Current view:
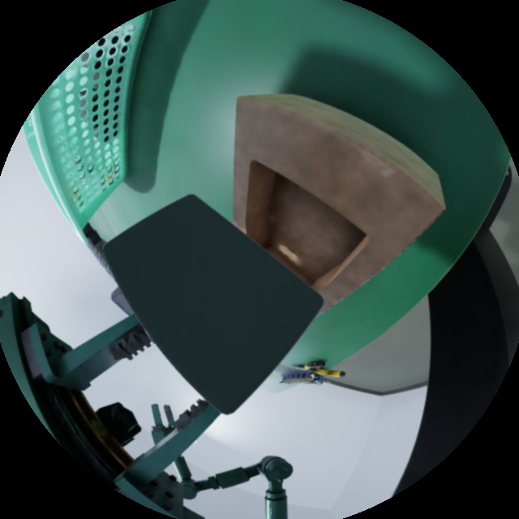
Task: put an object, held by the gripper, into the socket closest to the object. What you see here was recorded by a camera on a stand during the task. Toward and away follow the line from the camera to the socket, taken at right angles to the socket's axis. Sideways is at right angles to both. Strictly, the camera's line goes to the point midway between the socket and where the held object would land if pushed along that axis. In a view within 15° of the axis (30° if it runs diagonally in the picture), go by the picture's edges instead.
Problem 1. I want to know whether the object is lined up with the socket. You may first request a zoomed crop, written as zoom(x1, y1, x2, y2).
zoom(110, 80, 420, 390)
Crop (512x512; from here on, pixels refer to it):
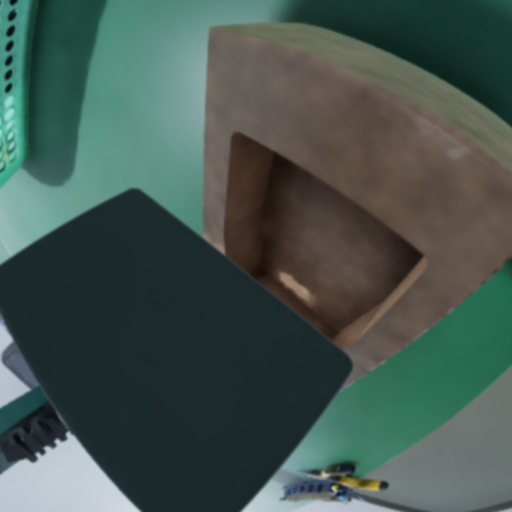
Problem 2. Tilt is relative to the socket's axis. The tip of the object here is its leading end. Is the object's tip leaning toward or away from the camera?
It's leaning away from the camera.
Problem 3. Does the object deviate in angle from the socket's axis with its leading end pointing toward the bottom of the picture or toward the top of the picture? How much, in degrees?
0 degrees
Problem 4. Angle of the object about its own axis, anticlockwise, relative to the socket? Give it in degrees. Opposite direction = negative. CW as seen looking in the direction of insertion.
0
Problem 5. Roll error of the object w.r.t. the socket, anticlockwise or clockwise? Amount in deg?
0 degrees
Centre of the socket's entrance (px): (288, 278)
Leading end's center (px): (212, 347)
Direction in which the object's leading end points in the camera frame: [0.65, -0.55, 0.52]
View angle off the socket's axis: 56 degrees
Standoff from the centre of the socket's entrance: 0.028 m
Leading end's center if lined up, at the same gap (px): (211, 348)
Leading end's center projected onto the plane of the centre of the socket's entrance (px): (289, 277)
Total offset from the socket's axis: 0.001 m
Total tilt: 6 degrees
